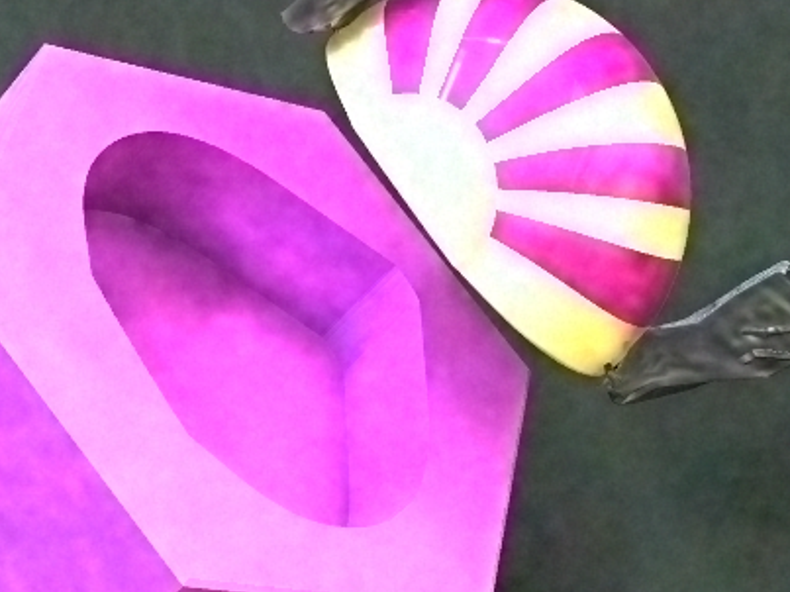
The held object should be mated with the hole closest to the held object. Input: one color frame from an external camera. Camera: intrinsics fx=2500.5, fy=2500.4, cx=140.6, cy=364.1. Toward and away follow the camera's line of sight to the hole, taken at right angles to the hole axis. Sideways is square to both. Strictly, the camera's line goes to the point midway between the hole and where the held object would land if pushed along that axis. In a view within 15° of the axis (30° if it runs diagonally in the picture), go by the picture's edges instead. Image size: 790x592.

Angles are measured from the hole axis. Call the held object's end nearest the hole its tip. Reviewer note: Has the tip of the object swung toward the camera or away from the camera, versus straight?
The tip has swung 16° toward the camera.
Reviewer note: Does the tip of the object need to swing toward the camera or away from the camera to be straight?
The tip needs to swing 16° away from the camera.
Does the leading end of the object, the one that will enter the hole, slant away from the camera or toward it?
toward
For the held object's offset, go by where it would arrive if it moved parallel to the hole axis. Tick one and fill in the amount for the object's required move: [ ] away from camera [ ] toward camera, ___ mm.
Toward camera, 18.4 mm
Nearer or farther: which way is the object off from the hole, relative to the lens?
Farther
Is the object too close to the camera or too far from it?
Too far
